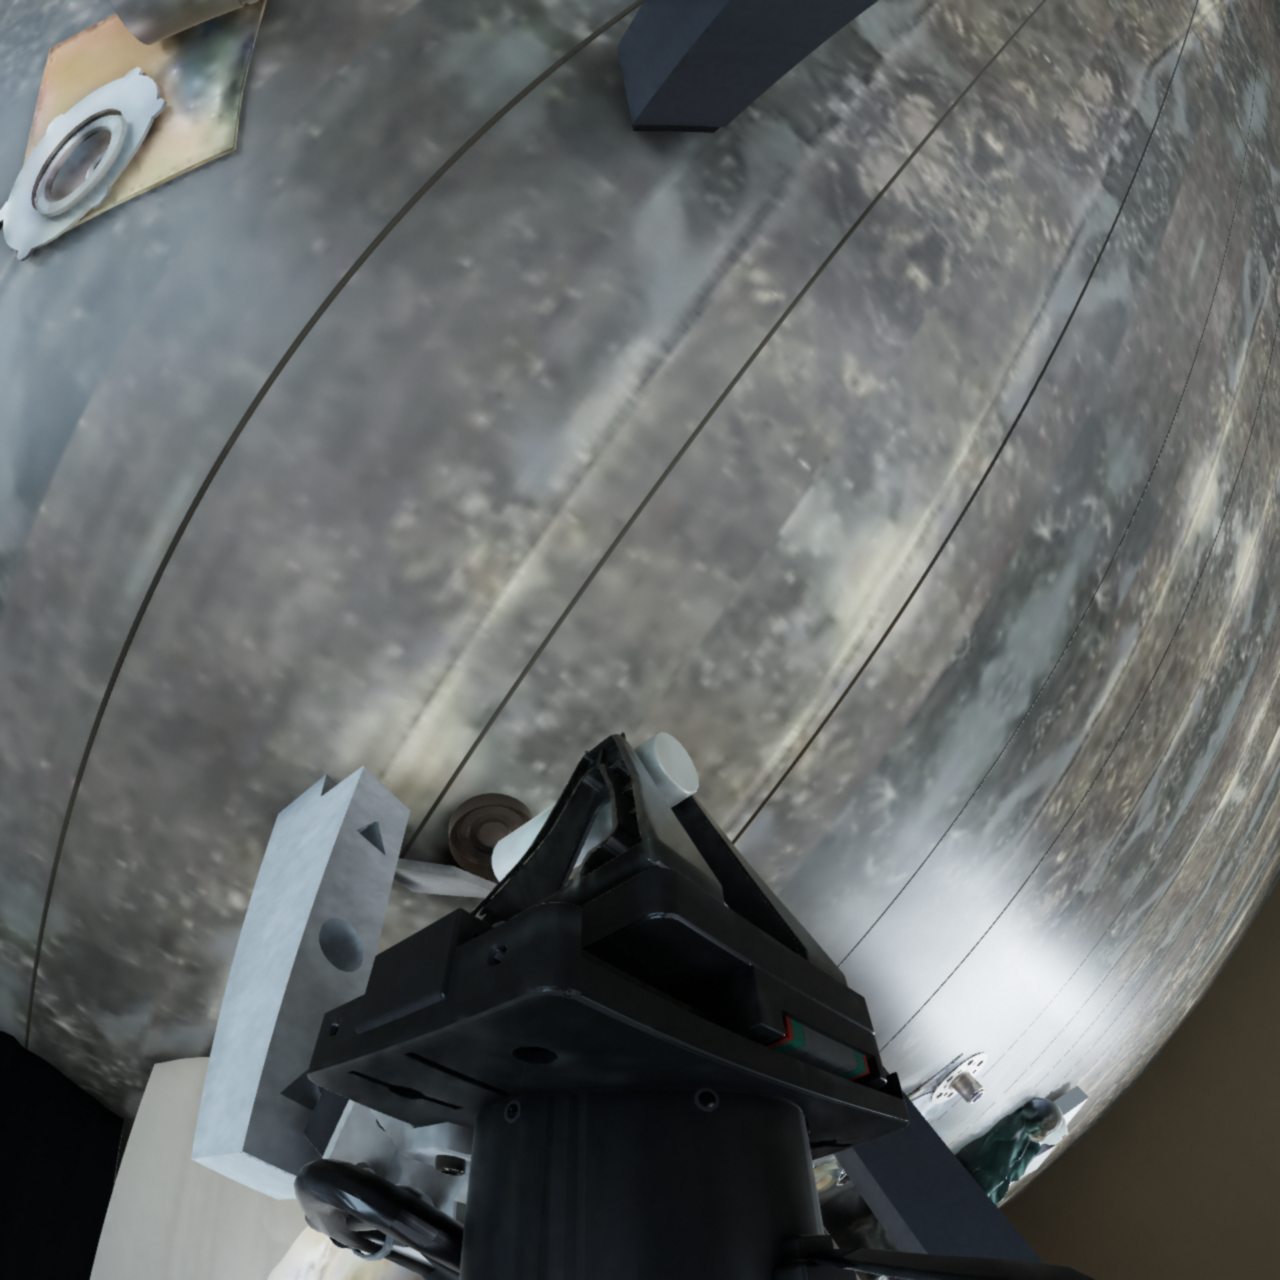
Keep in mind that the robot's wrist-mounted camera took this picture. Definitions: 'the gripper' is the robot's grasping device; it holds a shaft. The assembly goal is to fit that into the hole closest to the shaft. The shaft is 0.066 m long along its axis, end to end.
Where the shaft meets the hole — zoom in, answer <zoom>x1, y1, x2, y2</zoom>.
<zoom>230, 520, 750, 1040</zoom>
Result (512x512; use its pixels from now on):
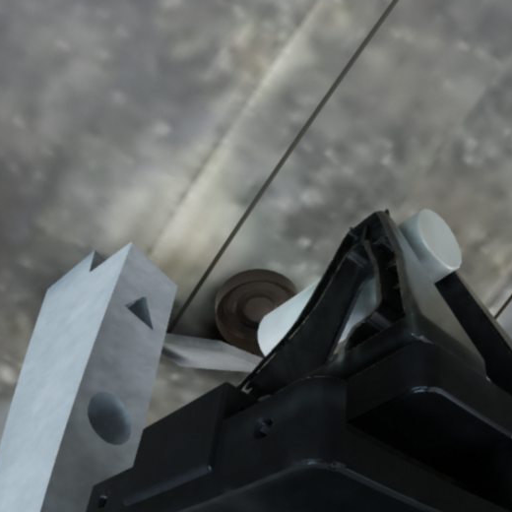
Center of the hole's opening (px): (110, 417)
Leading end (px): (280, 341)
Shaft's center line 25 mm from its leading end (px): (335, 308)
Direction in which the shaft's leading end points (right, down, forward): [-0.75, 0.57, 0.33]
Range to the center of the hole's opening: 24.9 cm
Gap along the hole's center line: 78.9 mm
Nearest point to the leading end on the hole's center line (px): (267, 330)
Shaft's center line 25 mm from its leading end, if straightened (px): (342, 305)
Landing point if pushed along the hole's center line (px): (122, 426)
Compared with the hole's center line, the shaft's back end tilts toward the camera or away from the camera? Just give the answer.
Toward
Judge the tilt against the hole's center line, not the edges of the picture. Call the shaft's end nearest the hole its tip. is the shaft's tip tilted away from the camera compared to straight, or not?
yes
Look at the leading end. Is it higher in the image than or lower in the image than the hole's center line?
Lower
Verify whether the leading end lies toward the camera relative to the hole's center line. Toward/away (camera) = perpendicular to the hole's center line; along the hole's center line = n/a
No
